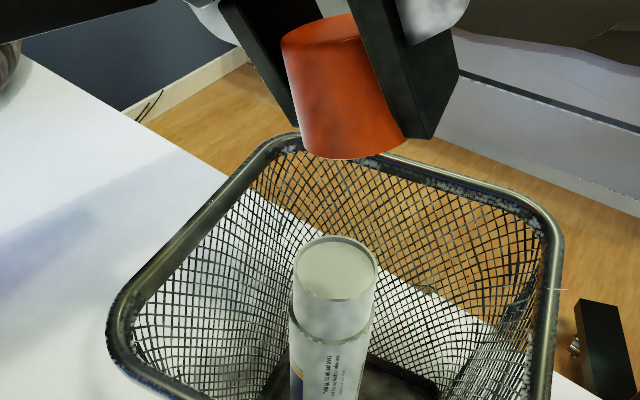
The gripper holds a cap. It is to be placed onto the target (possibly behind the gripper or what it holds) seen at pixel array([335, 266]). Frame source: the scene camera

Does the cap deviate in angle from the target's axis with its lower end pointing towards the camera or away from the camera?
Towards
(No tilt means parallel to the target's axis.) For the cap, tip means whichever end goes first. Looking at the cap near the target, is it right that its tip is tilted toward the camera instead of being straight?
Yes
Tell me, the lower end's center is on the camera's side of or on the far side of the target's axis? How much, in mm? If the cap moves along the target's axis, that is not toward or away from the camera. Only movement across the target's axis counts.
10 mm to the far side
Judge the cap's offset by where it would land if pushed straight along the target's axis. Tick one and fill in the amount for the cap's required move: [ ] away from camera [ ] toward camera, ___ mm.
Toward camera, 10 mm
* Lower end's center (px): (359, 132)
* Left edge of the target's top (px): (293, 261)
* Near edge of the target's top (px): (331, 301)
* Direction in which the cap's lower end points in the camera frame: [0.20, 0.83, 0.51]
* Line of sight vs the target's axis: 39.1 degrees
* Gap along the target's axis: 39 mm
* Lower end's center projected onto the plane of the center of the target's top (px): (347, 240)
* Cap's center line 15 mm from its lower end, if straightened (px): (365, 75)
